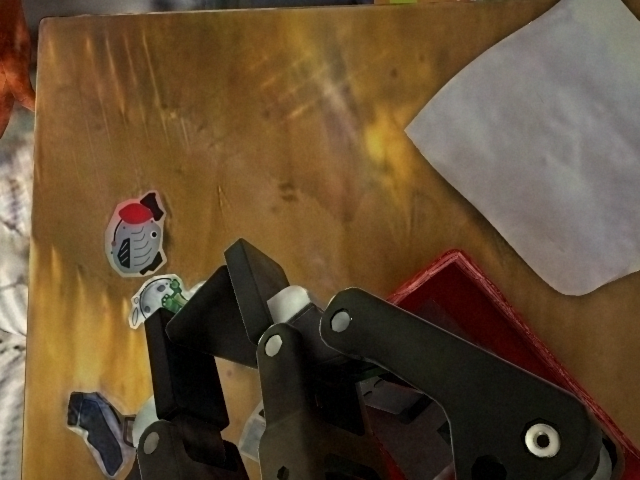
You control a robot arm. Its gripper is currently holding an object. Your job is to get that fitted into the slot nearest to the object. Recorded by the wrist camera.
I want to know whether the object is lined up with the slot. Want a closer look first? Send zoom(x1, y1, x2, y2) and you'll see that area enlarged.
zoom(360, 350, 460, 450)
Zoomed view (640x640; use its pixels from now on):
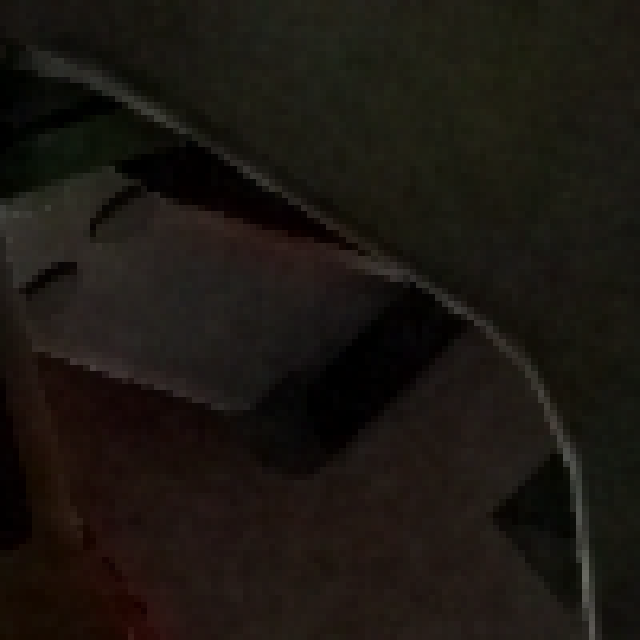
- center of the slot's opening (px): (381, 295)
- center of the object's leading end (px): (334, 272)
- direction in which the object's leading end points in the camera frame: [0.51, 0.38, 0.77]
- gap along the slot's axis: 4 mm
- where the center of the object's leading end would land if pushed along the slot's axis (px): (351, 279)
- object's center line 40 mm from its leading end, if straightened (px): (141, 195)
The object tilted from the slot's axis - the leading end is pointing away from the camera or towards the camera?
towards
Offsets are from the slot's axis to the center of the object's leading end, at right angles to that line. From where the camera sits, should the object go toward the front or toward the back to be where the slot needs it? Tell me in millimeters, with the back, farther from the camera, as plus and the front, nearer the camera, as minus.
-3 mm
